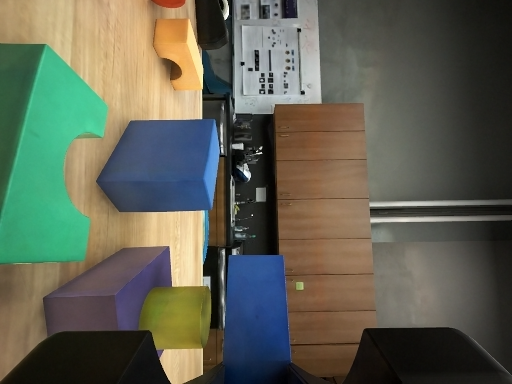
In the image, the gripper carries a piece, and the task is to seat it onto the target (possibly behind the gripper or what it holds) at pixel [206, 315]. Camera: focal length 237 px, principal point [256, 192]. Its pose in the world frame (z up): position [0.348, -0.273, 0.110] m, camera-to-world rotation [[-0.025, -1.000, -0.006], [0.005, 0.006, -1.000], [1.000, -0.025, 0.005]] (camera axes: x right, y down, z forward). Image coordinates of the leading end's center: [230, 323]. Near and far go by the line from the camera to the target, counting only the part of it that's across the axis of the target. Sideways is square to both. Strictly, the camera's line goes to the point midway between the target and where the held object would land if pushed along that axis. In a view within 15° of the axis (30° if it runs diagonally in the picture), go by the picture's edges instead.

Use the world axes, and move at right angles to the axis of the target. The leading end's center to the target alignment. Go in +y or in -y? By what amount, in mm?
2.3 mm +y

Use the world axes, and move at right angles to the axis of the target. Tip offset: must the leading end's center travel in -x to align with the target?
No

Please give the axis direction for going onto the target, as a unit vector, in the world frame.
[0.00, 0.00, -1.00]

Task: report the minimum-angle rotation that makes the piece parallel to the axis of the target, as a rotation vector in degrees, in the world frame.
[0, 1, 0]

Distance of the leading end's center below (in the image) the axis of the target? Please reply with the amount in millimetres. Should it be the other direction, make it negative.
+5.4

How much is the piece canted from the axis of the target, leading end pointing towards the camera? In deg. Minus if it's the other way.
+0.8

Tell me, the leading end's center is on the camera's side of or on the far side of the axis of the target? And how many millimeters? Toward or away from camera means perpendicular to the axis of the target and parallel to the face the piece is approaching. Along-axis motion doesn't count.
Hard to tell from this view: probably between 3.0 mm to the far side and 18.0 mm to the far side. I'd look again from closer, or from another side.

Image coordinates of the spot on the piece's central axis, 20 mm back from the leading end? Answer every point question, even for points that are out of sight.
[258, 323]

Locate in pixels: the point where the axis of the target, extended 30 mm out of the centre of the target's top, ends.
[249, 314]

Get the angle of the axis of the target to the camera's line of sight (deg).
79.1

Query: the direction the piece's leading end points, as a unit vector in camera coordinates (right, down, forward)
[-1.00, 0.00, -0.01]

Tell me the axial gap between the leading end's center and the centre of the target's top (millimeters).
16.0

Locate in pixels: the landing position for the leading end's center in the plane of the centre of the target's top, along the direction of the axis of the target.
[207, 324]
